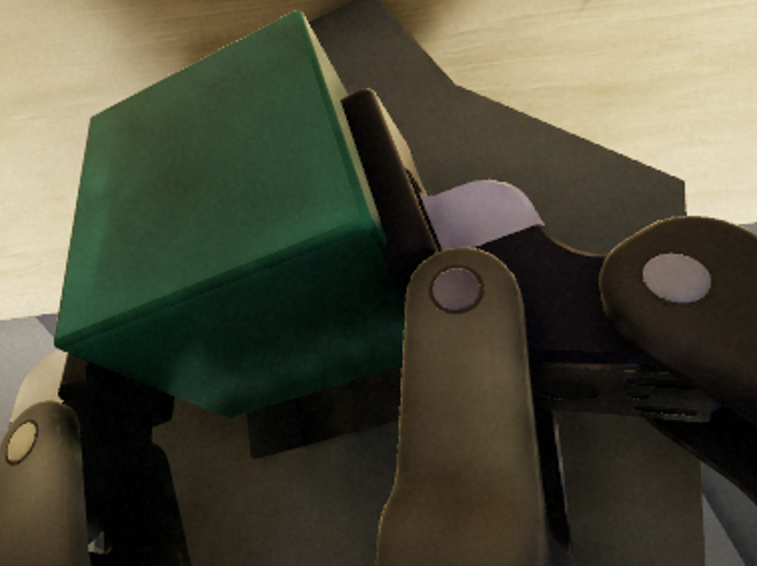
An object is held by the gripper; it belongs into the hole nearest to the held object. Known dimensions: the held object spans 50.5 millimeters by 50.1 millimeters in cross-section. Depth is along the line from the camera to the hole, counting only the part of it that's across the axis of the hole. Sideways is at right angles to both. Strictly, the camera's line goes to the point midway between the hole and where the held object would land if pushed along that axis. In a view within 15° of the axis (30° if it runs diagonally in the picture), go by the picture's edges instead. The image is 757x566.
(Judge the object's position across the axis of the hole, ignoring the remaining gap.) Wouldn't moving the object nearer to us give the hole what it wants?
Yes
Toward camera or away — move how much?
4.3 mm toward the camera.
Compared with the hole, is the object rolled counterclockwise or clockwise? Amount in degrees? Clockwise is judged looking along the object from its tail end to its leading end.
1 deg counterclockwise
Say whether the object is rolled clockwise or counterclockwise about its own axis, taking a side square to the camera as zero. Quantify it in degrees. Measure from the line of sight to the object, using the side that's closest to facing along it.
29 deg clockwise
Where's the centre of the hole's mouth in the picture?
[339, 301]
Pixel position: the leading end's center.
[313, 276]
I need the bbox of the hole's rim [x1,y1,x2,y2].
[231, 169, 506, 462]
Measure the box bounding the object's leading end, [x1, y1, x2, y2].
[215, 154, 458, 423]
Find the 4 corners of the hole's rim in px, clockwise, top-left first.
[231, 242], [413, 169], [506, 390], [250, 462]
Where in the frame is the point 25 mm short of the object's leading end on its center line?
[262, 225]
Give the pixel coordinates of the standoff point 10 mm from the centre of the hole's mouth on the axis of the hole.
[323, 285]
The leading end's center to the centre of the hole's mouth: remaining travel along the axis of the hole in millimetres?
9.2 mm
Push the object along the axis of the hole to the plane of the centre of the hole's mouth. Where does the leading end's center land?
[328, 290]
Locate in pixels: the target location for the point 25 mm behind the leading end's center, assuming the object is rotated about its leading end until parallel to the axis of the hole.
[263, 226]
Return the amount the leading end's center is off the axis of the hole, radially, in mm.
4.3
